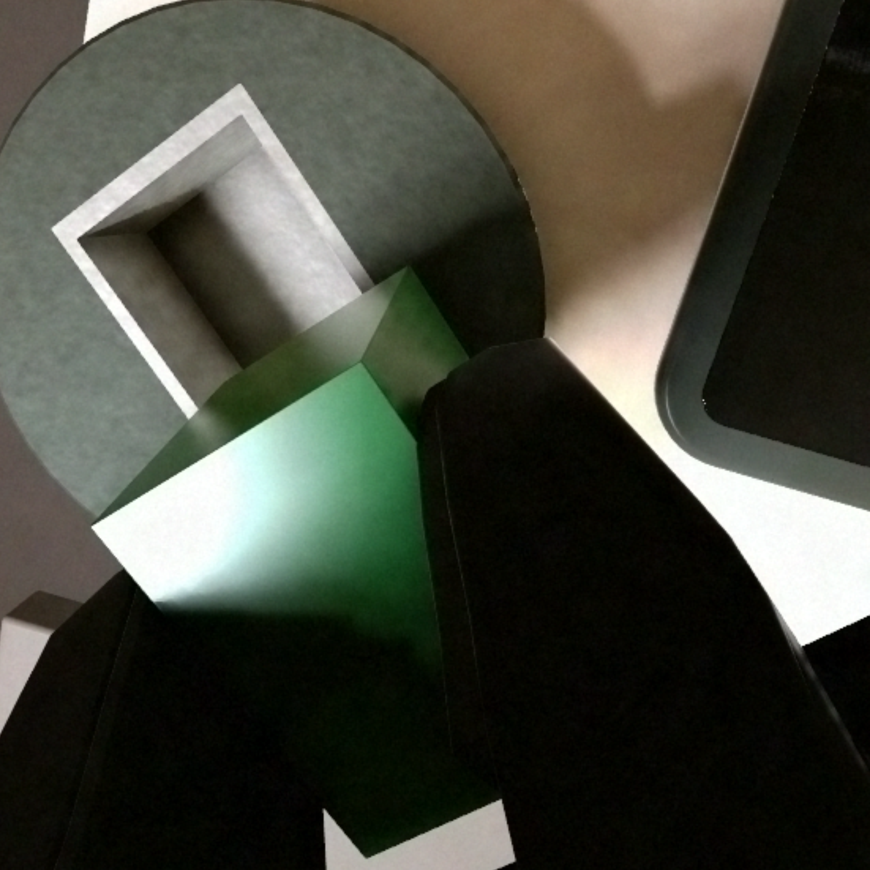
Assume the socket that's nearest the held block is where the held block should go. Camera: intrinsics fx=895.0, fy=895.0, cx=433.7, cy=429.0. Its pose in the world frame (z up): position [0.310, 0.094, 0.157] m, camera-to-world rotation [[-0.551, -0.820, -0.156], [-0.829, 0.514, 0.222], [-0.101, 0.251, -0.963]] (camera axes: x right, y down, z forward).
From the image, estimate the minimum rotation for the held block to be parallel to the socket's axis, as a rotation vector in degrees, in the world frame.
[2, 6, 0]
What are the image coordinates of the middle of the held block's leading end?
(407, 461)
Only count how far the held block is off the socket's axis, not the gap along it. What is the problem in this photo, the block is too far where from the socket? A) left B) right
B
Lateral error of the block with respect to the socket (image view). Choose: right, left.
Right
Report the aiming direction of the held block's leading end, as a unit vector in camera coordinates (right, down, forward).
[0.07, -0.36, 0.93]
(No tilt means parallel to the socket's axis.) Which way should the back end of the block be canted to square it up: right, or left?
It should be canted left.
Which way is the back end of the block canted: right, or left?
It's canted right.
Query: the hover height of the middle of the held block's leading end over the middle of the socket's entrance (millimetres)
11.7 mm
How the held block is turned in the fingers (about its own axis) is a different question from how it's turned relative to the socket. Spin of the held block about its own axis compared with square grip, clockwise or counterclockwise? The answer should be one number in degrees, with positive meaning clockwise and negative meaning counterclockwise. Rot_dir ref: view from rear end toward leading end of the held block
1
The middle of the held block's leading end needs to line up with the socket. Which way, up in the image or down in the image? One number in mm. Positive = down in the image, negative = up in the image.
-15.7
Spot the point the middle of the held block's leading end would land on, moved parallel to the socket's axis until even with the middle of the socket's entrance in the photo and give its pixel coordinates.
(419, 435)
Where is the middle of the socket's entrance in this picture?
(249, 312)
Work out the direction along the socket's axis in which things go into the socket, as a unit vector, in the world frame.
[0.00, 0.00, -1.00]
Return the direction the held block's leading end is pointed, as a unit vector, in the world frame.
[0.11, -0.03, -0.99]
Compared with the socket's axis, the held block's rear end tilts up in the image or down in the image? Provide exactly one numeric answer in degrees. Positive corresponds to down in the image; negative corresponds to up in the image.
6
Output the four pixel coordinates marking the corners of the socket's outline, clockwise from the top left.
(76, 239), (241, 113), (423, 385), (257, 491)
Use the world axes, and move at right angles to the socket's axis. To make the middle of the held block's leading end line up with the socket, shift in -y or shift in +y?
+y
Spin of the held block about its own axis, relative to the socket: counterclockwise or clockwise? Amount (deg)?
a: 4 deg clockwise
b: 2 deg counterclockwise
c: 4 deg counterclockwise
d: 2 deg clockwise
d
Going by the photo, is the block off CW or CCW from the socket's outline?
It's off 2° CW.
